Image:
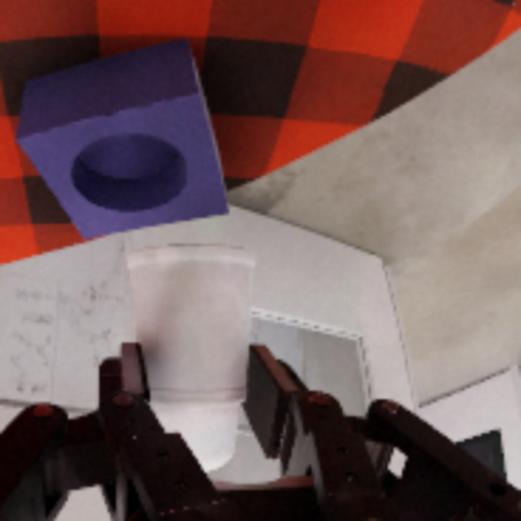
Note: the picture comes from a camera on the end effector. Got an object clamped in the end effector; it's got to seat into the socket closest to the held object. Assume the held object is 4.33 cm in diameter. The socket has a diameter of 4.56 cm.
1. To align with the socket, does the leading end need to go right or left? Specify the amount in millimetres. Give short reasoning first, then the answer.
Leading end at (191, 254), socket at (129, 175)
Gap along the axis ≈ 40.6 mm
Pushed straight in, it lands at (182, 166)
Its miss has a component of 53.0 px right
Scale that way ≈ 2.6 px/mm
Offset = 53.0 / 2.6 = 20.4 mm
Final answer: 20.4 mm left
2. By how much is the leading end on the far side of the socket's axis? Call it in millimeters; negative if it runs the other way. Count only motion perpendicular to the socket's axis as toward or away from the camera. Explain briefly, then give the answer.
Leading end at (191, 254), socket at (129, 175)
Gap along the axis ≈ 40.6 mm
Pushed straight in, it lands at (182, 166)
Its miss has a component of 6.4 px toward the camera
Scale that way ≈ 1.75 px/mm
Offset = 6.4 / 1.75 = 3.7 mm
Final answer: -3.7
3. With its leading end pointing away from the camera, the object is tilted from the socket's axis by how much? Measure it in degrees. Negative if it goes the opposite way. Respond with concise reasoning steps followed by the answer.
If it were straight, the object would be seen about 56° from end-on
It's seen about 81° from end-on
Its back end leans 81 - 56 = 25° away from the camera, so its leading end points toward the camera
Final answer: -25
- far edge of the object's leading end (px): (188, 263)
